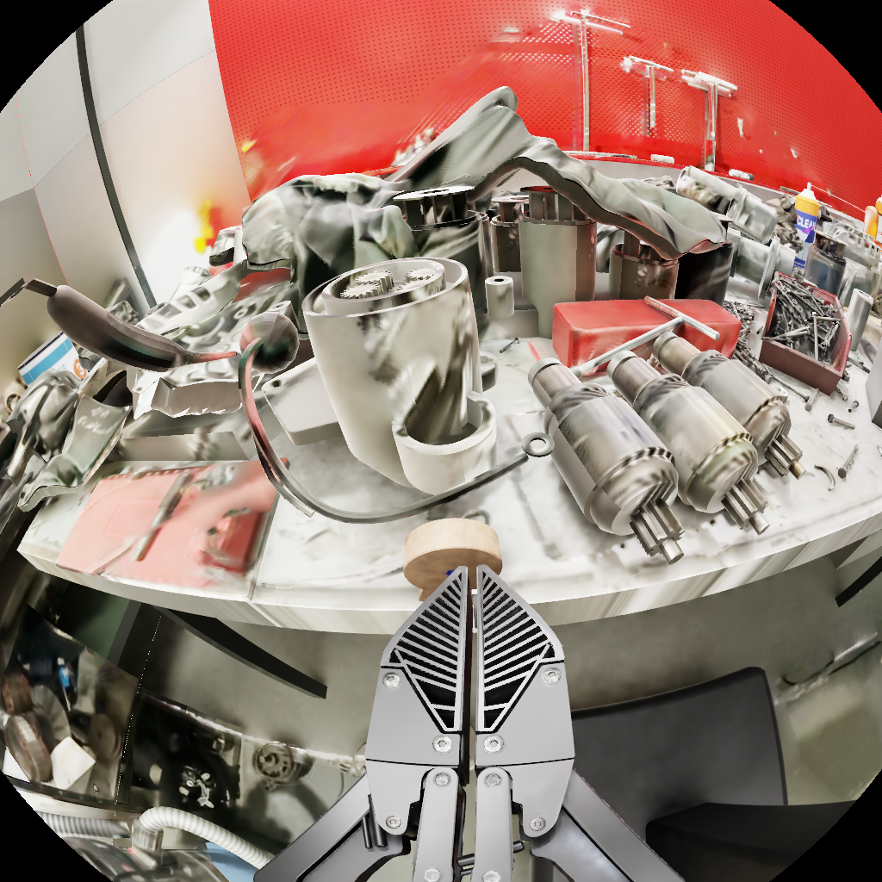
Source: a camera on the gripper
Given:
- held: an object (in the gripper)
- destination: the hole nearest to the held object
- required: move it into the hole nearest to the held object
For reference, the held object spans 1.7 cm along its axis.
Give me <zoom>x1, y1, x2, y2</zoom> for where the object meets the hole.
<zoom>440, 530, 540, 630</zoom>
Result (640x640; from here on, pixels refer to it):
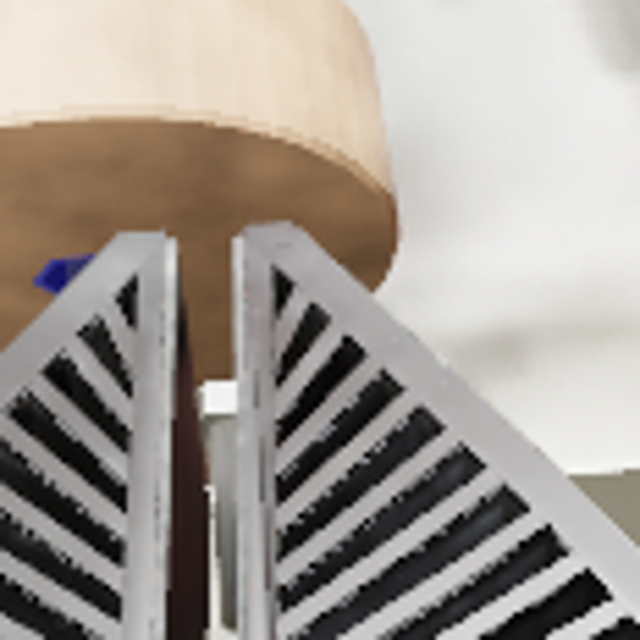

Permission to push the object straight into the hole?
Not yet. Swing the object's rear end 11° away from the camera, pivoting on its leading end. Shift the object 8.7 mm left and 3.1 mm away from the camera. Then guide it straight in.

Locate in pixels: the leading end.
(225, 401)

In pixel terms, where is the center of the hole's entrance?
(84, 277)

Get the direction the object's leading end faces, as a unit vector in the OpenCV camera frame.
[-0.01, -0.52, 0.85]

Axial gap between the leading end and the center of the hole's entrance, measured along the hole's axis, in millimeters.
11.7 mm

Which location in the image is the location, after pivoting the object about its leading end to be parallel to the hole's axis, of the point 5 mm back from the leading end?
(232, 471)
